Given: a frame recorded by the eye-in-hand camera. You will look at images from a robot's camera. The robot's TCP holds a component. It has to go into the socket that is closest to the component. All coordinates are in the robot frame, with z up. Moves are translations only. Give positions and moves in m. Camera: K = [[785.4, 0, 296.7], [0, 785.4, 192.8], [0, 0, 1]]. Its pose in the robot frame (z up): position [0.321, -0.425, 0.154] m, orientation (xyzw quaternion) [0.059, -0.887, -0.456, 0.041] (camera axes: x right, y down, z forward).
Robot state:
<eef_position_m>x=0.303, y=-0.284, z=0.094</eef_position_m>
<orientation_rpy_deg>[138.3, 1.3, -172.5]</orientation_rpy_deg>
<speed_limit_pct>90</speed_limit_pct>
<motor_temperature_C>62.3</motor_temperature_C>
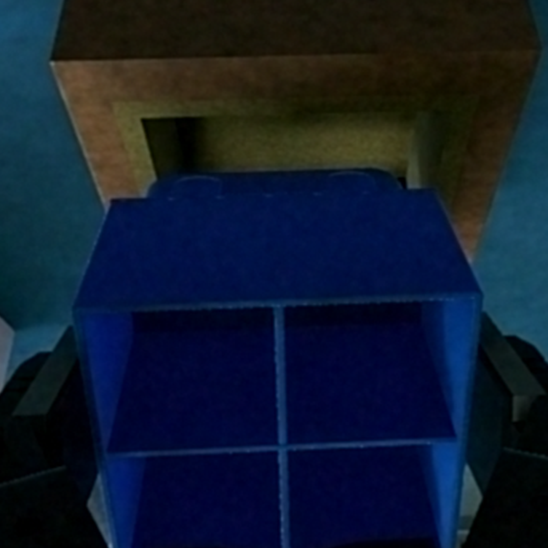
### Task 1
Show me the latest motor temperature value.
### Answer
62.3 C
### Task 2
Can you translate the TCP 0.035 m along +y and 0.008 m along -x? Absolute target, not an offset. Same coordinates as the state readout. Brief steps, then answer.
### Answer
Now at x=0.303, y=-0.284, z=0.094
Move by x=-0.008, y=0.035, z=0.000
x: 0.303 - 0.008 = 0.295
y: -0.284 + 0.035 = -0.249
z: 0.094 + 0.000 = 0.094
Final answer: x=0.295, y=-0.249, z=0.094
